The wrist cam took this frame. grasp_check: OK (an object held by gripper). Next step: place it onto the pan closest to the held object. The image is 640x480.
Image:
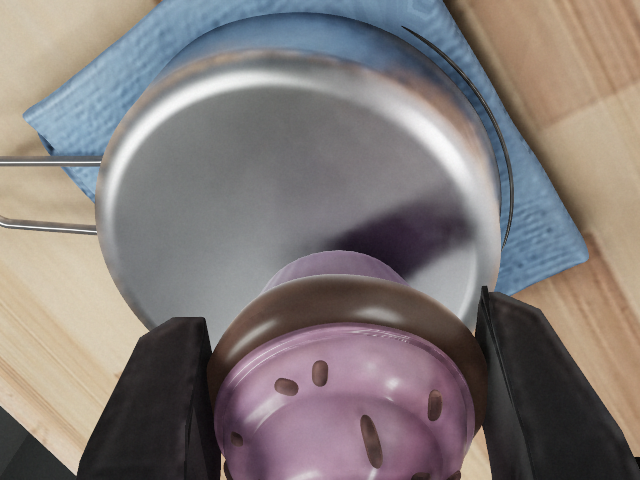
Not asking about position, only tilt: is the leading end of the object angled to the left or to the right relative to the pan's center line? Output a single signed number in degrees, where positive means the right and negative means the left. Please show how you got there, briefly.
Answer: Leading end at [333, 305]
30 mm back along its center line: [345, 418]
If it were straight, that would be at [308, 411]
The difference has a component of 37.2 px to the right
At about 5.8 px/mm, that's 37.2 / 5.8 = 6.4 mm
Its back end leans asin(6.4 / 30) = 12° that way, so its leading end points to the left
=> -12

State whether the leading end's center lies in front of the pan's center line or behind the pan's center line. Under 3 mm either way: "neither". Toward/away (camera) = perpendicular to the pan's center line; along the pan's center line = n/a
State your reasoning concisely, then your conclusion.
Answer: Leading end at [333, 305], pan at [286, 259]
Gap along the axis ≈ 8.9 mm
Pushed straight on, it lands at [339, 281]
Its miss has a component of 5.1 px away from the viewer
Scale that way ≈ 3.75 px/mm
Offset = 5.1 / 3.75 = 1.4 mm
=> neither

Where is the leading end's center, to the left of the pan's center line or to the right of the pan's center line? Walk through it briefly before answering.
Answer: Leading end at [333, 305], pan at [286, 259]
Gap along the axis ≈ 8.9 mm
Pushed straight on, it lands at [339, 281]
Its miss has a component of 57.4 px to the right
Scale that way ≈ 4.63 px/mm
Offset = 57.4 / 4.63 = 12.4 mm
=> Right

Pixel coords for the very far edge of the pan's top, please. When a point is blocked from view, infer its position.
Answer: [249, 395]

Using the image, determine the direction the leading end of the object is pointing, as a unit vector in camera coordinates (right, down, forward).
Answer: [-0.05, -0.57, 0.82]
